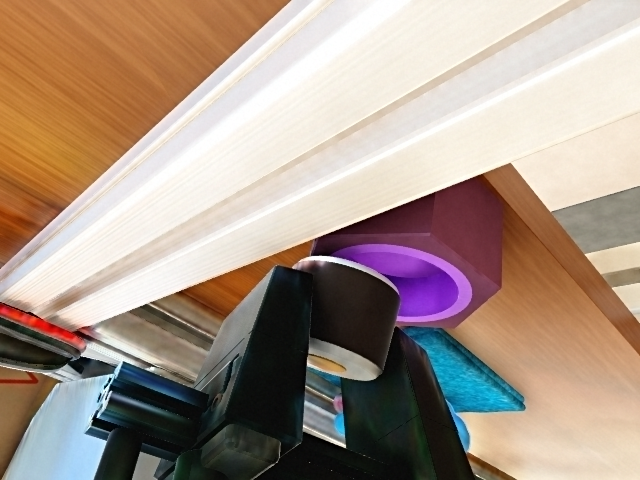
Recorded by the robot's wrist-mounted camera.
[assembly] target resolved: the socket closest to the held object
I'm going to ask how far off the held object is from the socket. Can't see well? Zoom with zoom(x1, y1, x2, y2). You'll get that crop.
zoom(150, 90, 490, 430)
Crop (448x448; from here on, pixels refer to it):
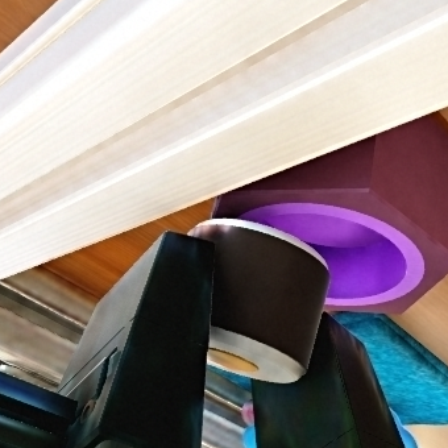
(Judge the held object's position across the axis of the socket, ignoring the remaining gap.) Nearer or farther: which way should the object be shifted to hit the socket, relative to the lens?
Farther
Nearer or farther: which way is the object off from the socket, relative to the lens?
Nearer
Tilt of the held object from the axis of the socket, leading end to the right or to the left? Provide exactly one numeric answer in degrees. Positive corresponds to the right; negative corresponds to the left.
+5
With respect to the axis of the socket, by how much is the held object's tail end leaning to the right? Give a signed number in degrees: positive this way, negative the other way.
-5
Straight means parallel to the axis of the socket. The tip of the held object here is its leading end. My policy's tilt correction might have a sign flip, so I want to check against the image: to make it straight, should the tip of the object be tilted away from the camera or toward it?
The tip should be tilted away from the camera.
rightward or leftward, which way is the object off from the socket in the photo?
leftward
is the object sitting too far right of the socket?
no
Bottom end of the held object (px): [260, 249]
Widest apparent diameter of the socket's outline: 170 px
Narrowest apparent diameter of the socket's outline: 81 px
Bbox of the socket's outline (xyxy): [238, 213, 406, 298]
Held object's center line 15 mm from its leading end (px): [240, 314]
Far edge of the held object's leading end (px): [260, 273]
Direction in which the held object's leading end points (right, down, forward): [0.31, -0.86, 0.40]
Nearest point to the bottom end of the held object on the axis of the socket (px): [317, 276]
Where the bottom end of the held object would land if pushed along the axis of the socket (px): [264, 233]
